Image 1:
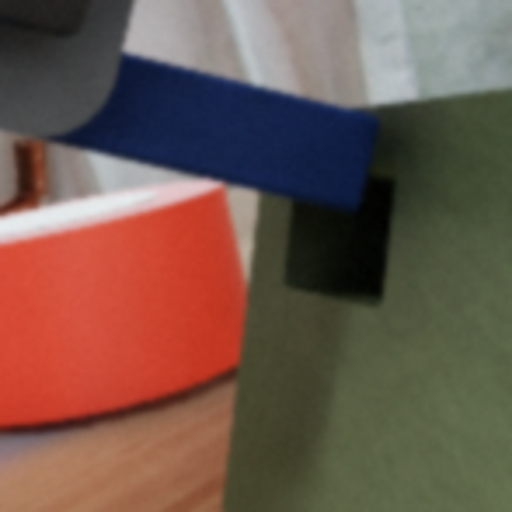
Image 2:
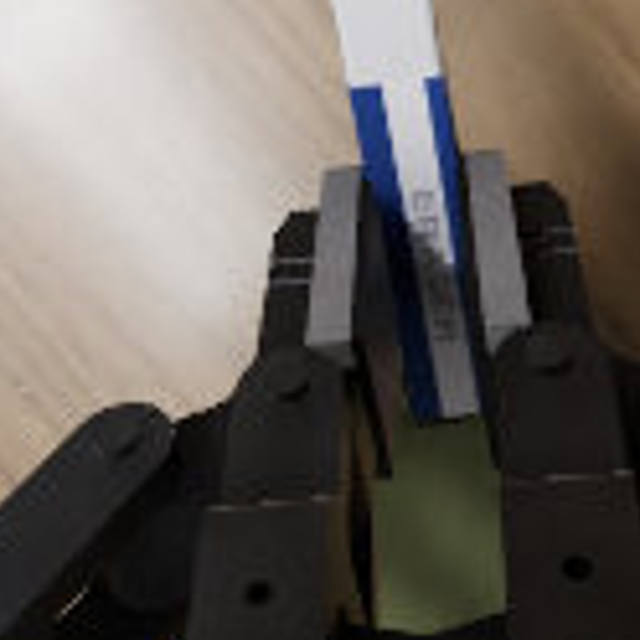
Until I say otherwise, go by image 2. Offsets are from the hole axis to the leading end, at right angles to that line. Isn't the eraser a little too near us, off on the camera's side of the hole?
Yes
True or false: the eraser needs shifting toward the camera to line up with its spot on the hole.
False
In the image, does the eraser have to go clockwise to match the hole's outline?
No.
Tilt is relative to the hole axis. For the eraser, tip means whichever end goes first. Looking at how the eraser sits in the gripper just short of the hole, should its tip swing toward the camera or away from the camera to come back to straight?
Its tip should swing 5° toward the camera.
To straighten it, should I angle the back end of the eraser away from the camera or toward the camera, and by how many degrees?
Away from the camera, 5 degrees
